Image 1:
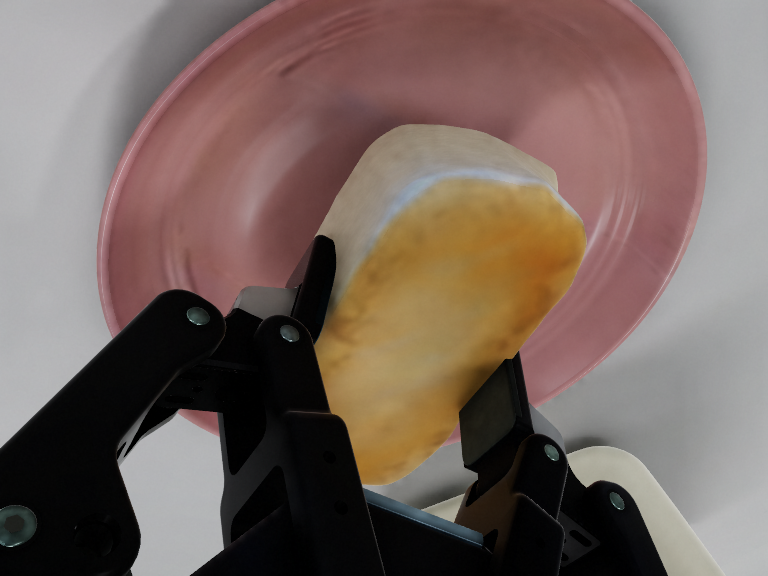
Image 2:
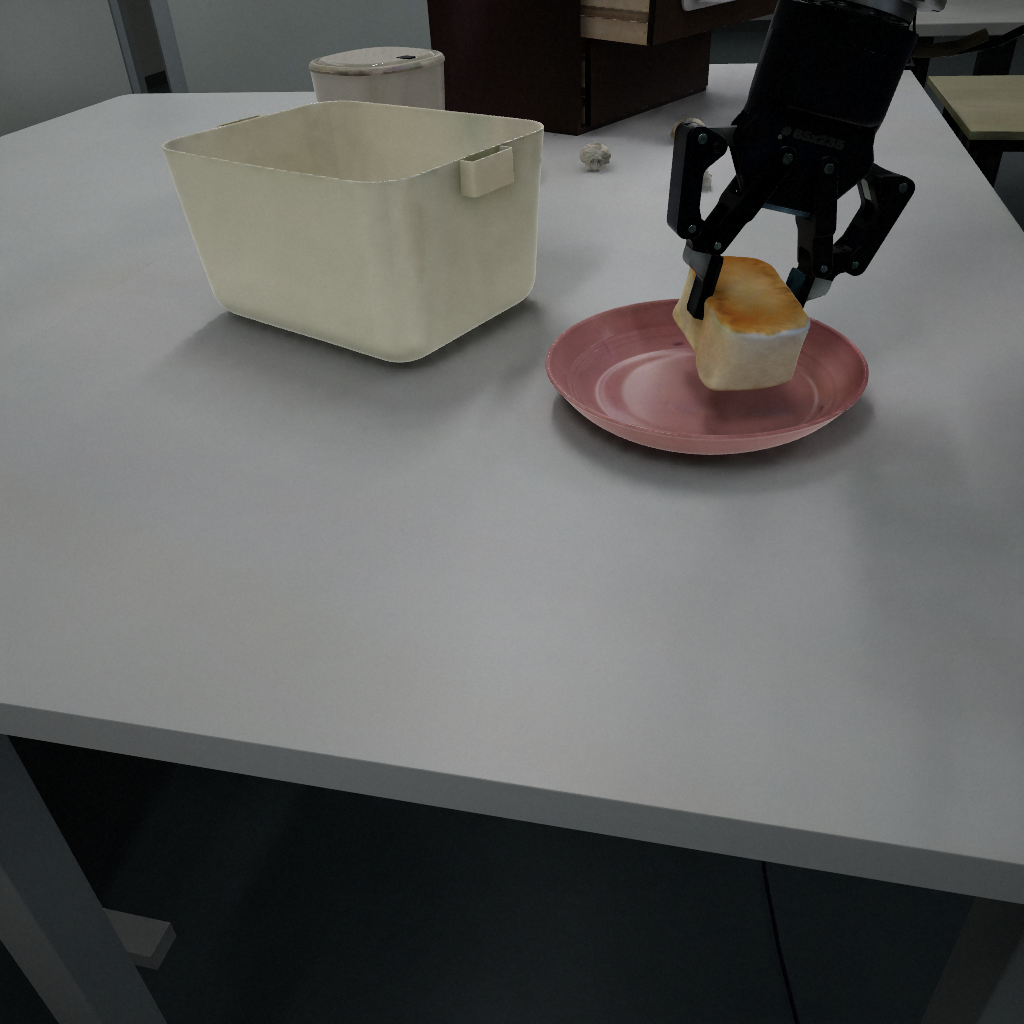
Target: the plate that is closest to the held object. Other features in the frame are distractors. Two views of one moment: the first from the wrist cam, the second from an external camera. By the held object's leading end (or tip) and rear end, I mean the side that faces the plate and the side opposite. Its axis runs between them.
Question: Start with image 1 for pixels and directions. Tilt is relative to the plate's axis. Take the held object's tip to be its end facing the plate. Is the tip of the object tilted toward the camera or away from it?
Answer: away
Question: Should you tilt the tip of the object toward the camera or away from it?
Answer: toward
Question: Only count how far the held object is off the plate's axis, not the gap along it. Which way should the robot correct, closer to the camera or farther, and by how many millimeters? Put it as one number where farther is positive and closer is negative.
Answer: +14 mm
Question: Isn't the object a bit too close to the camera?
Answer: Yes
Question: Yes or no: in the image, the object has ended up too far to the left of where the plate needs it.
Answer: Yes
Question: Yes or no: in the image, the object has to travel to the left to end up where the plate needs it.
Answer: No
